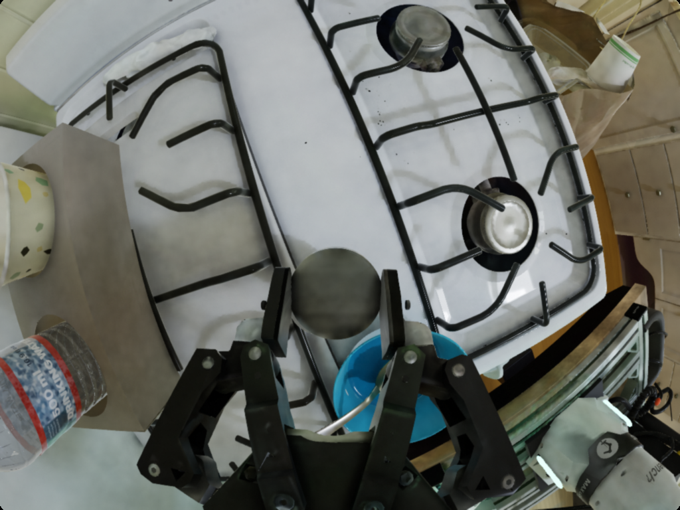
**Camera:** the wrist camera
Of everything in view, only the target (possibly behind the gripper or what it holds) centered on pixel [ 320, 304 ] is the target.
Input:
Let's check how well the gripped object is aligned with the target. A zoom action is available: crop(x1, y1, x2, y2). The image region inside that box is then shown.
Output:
crop(250, 200, 420, 370)
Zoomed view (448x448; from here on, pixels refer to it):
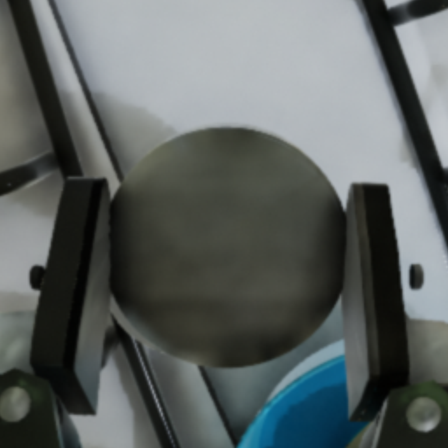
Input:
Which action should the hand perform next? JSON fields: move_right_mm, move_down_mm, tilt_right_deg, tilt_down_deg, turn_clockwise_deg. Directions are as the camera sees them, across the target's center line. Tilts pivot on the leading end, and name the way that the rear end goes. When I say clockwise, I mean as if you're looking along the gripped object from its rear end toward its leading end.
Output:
{"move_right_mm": -8.5, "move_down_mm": 12.1, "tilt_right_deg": 0, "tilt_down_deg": 1, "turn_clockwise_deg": 0}
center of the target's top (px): (187, 276)
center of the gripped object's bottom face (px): (226, 237)
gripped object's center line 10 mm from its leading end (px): (226, 248)
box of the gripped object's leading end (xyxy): [112, 122, 340, 344]
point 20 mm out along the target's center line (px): (182, 304)
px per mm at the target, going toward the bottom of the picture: 4.4
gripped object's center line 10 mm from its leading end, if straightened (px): (226, 249)
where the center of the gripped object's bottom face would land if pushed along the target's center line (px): (226, 222)
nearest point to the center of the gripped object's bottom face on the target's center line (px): (184, 296)
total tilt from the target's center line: 1°
